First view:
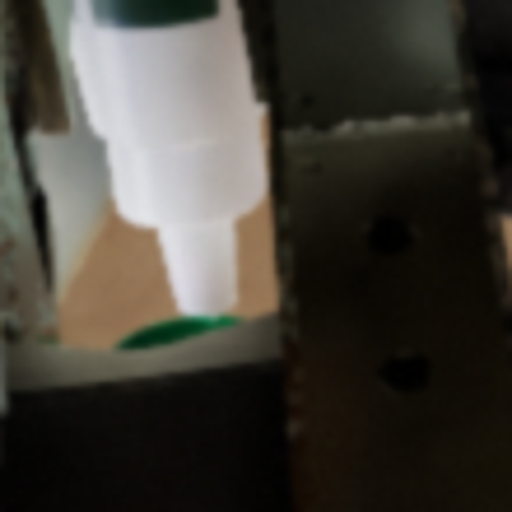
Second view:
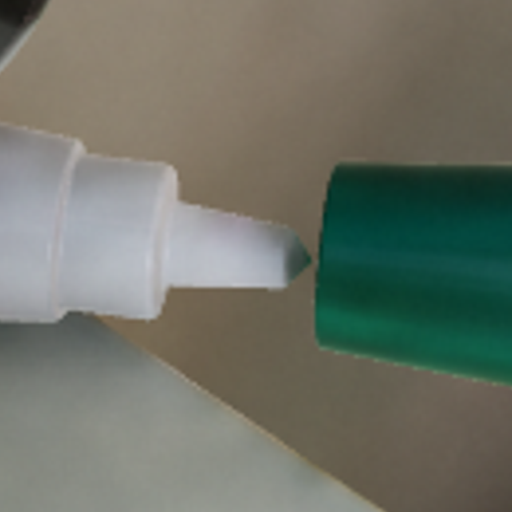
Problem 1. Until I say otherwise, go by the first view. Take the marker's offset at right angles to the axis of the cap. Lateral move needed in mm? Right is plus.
-1.9 mm
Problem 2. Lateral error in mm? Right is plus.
1.9 mm
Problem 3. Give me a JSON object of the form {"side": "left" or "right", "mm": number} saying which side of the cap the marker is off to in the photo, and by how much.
{"side": "right", "mm": 1.9}
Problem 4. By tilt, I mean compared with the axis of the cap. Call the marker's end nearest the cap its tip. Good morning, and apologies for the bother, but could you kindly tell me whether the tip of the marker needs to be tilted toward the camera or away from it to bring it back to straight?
Toward
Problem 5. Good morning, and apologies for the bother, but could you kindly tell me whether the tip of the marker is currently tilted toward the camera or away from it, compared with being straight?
Away
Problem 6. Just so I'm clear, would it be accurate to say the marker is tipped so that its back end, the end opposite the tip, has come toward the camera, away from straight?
Yes
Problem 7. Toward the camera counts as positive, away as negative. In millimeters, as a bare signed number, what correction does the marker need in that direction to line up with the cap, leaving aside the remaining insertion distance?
2.4
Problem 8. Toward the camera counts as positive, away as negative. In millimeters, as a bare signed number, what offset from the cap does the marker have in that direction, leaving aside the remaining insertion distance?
-2.4
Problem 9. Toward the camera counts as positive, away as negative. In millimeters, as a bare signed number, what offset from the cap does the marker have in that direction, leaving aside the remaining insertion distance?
-2.4
